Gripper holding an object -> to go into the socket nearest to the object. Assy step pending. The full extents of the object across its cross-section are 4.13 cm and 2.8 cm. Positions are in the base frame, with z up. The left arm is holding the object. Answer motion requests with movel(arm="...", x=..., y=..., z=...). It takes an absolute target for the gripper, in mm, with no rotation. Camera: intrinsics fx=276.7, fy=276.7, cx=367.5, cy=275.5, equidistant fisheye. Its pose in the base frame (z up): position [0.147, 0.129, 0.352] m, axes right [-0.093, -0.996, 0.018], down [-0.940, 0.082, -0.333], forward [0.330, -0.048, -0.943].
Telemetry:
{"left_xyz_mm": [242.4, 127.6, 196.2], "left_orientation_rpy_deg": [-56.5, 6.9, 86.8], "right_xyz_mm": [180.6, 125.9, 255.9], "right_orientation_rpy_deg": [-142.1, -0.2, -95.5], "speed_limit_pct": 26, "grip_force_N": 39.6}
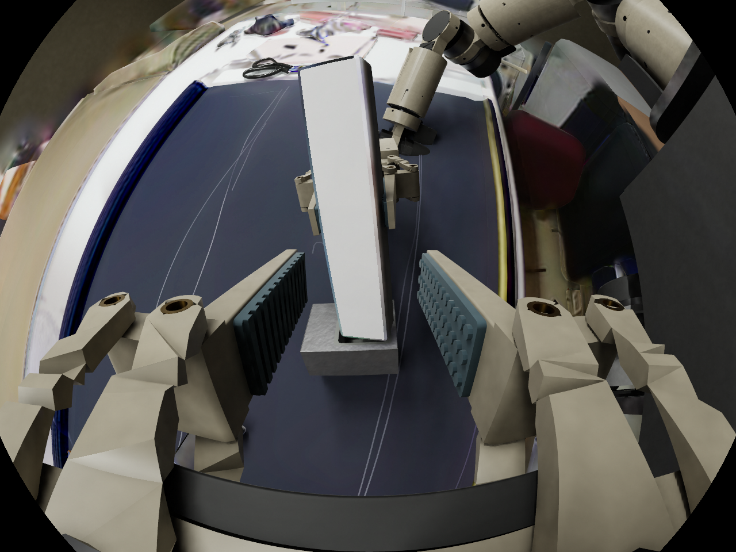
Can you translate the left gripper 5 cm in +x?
movel(arm="left", x=292.4, y=127.6, z=196.2)
